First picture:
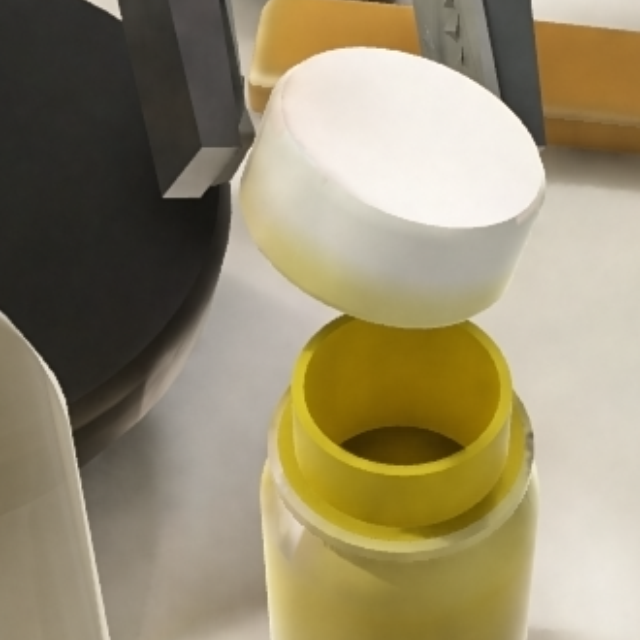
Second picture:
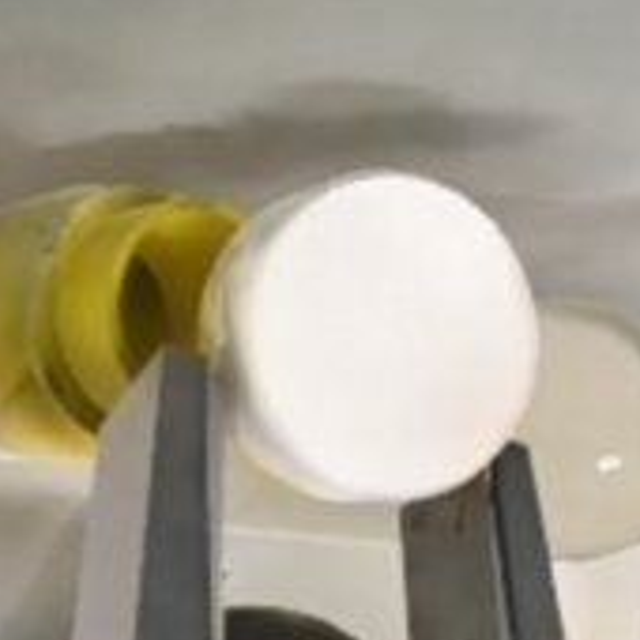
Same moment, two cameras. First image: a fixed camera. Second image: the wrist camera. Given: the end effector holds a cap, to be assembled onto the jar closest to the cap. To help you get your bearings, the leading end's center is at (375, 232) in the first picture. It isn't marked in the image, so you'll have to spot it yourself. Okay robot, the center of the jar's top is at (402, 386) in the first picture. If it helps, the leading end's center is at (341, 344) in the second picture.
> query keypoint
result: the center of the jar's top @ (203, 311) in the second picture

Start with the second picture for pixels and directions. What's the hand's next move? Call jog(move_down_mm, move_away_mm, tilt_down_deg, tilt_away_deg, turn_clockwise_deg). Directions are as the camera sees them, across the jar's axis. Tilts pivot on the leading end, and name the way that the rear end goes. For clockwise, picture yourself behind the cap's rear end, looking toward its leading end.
jog(-4.9, -0.2, 3, 19, 0)
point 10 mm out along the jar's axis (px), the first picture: (403, 331)
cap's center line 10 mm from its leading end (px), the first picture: (402, 163)
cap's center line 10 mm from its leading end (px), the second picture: (384, 336)
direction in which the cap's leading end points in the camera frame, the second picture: [-0.33, 0.00, 0.94]
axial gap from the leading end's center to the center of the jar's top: 22.3 mm
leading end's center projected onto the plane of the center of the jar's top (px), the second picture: (208, 354)
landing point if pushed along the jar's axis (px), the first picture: (376, 360)
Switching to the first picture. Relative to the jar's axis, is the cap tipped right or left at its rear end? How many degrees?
16.7 deg right
